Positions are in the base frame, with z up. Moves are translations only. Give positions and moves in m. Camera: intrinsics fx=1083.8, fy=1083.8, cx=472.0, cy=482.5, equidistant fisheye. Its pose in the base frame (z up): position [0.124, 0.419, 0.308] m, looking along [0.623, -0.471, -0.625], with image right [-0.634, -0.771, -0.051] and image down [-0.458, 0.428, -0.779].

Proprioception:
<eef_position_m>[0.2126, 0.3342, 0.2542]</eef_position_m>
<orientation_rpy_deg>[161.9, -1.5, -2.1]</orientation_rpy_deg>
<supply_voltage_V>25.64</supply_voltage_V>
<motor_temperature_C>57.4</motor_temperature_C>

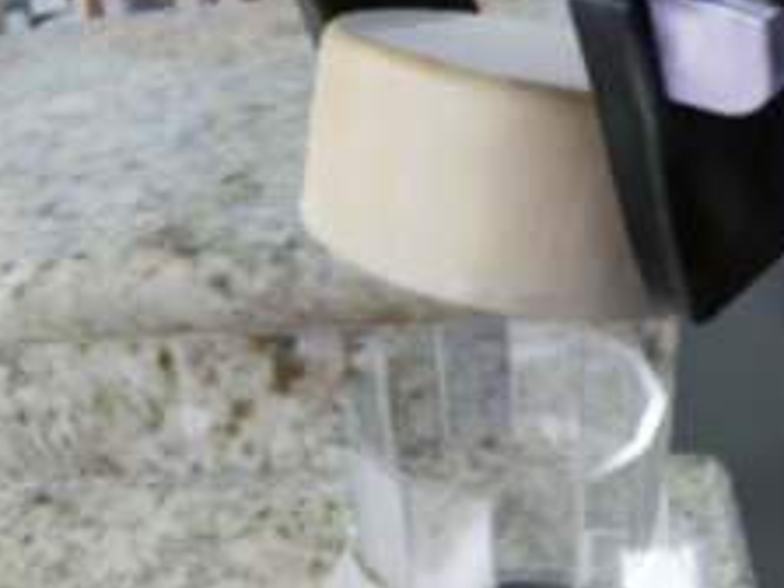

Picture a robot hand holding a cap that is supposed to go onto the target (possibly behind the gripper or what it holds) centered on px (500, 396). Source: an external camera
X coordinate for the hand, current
0.2126

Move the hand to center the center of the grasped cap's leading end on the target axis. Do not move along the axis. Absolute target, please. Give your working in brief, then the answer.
Now at [0.2126, 0.3342, 0.2542]
Move by [0.0028, 0.0004, 0.0000]
x: 0.2126 + 0.0028 = 0.2154
y: 0.3342 + 0.0004 = 0.3346
z: 0.2542 + 0.0000 = 0.2542
So: [0.2154, 0.3346, 0.2542]

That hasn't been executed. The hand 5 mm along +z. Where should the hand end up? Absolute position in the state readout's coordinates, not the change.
[0.2126, 0.3342, 0.2592]
